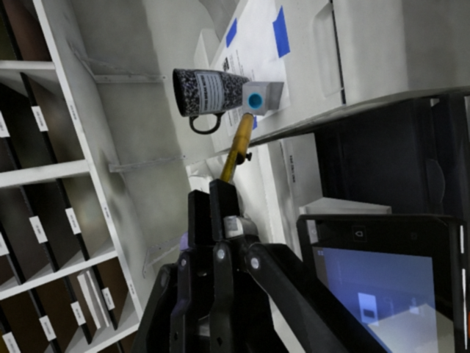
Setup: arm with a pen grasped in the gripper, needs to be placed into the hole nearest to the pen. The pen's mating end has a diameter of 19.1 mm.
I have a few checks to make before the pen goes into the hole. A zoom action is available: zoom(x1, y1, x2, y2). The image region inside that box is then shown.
zoom(190, 60, 290, 160)
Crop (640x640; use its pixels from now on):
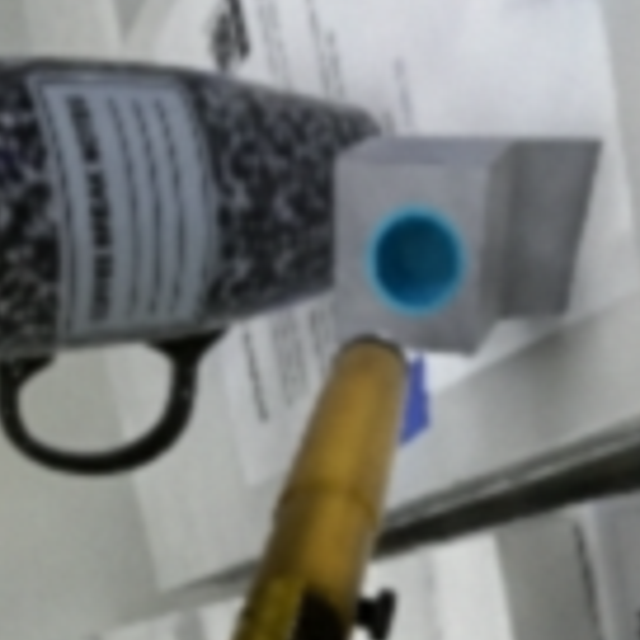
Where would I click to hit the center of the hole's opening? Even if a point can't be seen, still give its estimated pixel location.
(415, 262)
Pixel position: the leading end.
(380, 343)
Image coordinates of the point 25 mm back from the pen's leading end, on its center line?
(368, 383)
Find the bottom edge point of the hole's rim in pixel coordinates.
(412, 306)
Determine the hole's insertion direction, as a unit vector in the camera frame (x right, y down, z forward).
[0.35, -0.61, 0.71]
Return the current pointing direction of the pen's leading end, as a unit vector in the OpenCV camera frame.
[0.18, -0.66, 0.73]
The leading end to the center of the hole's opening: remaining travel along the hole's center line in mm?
Hard to tell at this size: roughly 21 to 51 mm. A closer look would settle it.
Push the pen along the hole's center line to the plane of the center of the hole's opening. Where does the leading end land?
(409, 309)
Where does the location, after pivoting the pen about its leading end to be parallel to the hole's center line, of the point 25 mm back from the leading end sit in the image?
(348, 379)
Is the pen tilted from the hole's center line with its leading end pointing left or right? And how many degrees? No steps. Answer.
Left, 11°
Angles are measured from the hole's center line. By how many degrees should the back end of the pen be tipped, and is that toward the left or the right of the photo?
11°, toward the left.
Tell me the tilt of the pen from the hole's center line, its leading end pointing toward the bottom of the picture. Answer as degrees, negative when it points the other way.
-1
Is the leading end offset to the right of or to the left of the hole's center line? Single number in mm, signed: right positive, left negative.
-1
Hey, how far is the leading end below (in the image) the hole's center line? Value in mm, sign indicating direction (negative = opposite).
12
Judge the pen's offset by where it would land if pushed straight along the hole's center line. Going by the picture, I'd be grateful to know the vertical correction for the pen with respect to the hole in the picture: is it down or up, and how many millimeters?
Up, 12 mm
